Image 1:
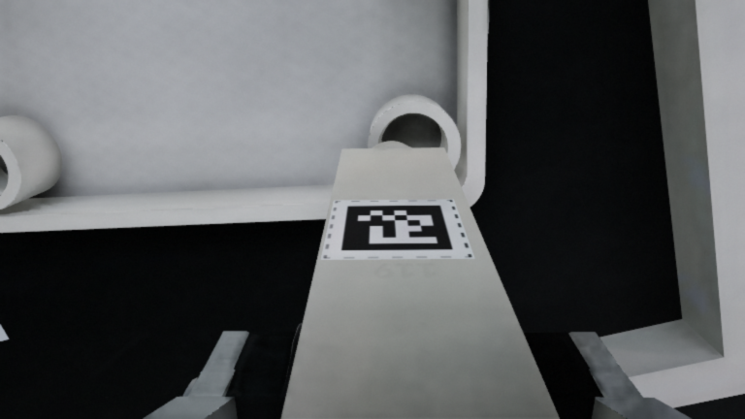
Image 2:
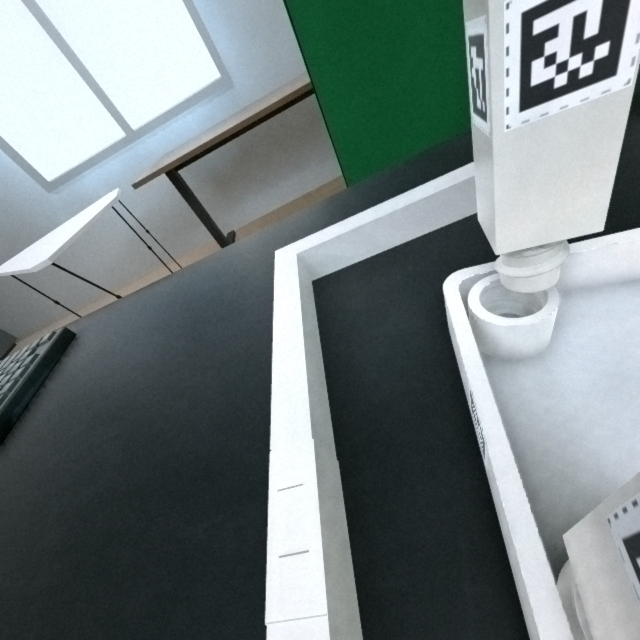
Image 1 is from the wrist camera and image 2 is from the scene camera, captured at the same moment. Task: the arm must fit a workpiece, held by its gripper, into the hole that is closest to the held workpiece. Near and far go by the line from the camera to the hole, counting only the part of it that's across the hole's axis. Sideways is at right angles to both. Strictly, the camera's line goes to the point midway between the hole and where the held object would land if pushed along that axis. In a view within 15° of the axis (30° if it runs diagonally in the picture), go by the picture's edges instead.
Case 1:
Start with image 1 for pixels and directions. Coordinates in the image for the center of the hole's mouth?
[412, 148]

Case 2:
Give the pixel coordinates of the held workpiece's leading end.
[391, 167]

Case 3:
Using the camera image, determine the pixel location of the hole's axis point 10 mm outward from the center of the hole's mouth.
[414, 154]

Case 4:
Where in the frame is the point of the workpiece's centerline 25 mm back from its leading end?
[393, 194]

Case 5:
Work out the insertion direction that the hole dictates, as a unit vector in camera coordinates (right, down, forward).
[0.03, -0.31, 0.95]

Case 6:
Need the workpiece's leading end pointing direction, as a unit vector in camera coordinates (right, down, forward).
[0.01, -0.40, 0.91]

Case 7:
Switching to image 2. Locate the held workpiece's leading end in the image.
[528, 279]

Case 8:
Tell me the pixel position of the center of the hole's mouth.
[511, 296]

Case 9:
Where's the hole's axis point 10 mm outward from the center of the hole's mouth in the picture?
[513, 279]

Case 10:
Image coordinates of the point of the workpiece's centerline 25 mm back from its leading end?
[530, 226]

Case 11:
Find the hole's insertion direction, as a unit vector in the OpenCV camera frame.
[0.39, 0.64, 0.66]

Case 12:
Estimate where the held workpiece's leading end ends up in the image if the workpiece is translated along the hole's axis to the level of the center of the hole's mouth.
[527, 282]

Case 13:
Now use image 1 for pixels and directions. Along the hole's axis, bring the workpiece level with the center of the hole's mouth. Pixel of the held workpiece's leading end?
[391, 166]

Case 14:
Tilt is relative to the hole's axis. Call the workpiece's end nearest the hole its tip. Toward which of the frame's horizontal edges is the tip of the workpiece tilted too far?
Toward the top edge

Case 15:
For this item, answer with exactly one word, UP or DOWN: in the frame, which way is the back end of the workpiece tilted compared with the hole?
DOWN

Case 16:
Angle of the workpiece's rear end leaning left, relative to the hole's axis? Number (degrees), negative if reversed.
-1

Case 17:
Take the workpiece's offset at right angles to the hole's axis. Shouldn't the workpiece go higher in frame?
Yes

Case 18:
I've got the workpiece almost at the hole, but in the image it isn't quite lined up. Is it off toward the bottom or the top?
bottom

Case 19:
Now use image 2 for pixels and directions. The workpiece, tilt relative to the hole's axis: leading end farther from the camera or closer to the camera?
closer

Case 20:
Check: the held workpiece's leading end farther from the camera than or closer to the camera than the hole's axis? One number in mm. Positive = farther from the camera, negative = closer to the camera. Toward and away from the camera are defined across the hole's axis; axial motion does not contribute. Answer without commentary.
8.6

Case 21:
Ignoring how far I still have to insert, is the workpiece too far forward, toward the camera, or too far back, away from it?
It's too far back.
